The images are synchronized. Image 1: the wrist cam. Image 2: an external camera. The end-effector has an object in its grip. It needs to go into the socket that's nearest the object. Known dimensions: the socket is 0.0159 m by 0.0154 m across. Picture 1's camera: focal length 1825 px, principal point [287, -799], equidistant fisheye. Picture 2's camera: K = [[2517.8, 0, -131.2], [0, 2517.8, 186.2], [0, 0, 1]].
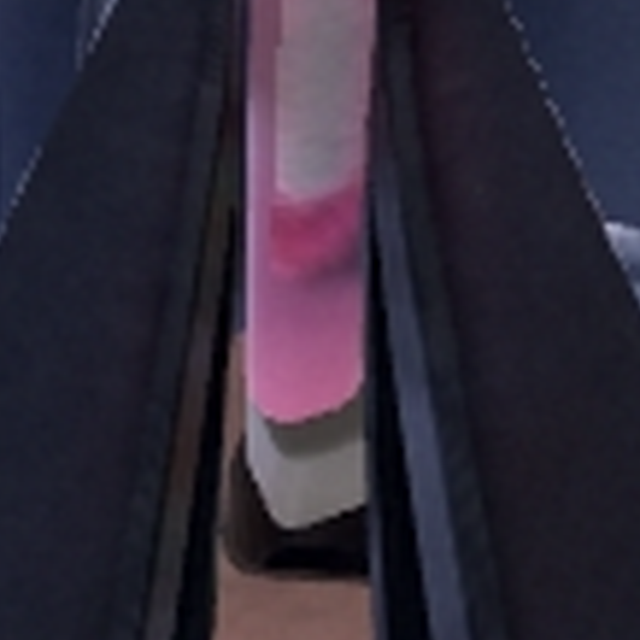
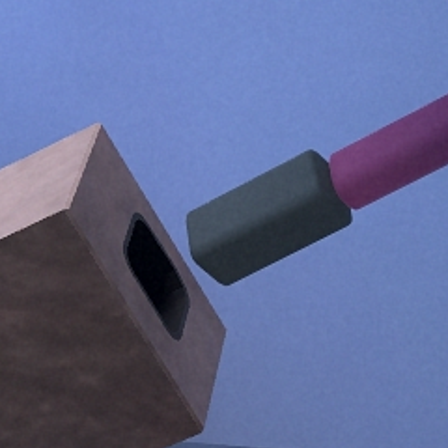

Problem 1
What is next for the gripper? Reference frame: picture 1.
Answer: Tilt the object's back end 3° to the left and 5° away from the viewer, pivoting on its leading end. Twist it 27° clockwise, as seen from its back end. Then guide it straight in.
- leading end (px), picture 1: [311, 473]
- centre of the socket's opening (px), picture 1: [320, 501]
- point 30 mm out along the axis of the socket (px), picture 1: [311, 377]
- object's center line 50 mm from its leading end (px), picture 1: [330, 266]
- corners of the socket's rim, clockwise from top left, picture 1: [245, 427], [409, 437], [399, 576], [226, 565]
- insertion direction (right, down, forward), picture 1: [0.04, 0.88, 0.47]
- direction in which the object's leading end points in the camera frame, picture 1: [-0.02, 0.84, 0.54]
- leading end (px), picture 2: [204, 251]
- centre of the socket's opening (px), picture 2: [157, 275]
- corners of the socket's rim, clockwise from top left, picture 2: [139, 211], [188, 292], [175, 340], [124, 256]
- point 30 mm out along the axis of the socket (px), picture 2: [336, 194]
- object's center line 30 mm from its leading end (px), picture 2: [376, 161]
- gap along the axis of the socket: 8.1 mm
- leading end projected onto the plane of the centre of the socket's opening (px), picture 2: [157, 272]
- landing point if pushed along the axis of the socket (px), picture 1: [313, 502]
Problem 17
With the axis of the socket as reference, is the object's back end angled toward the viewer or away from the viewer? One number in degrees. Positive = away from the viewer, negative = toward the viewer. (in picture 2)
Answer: -5
